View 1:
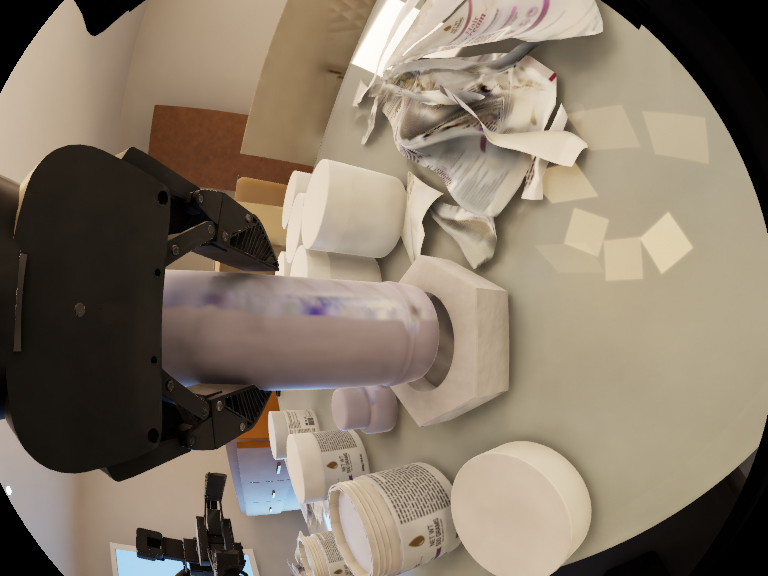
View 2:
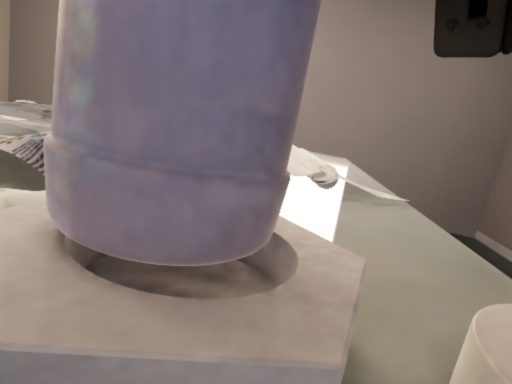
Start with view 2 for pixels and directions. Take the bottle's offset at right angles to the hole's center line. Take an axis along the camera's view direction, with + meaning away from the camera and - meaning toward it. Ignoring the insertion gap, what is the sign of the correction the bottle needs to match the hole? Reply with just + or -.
-

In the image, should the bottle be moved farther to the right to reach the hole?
Yes

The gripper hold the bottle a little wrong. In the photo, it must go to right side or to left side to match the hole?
Right side

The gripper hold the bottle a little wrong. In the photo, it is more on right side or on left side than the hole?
Left side
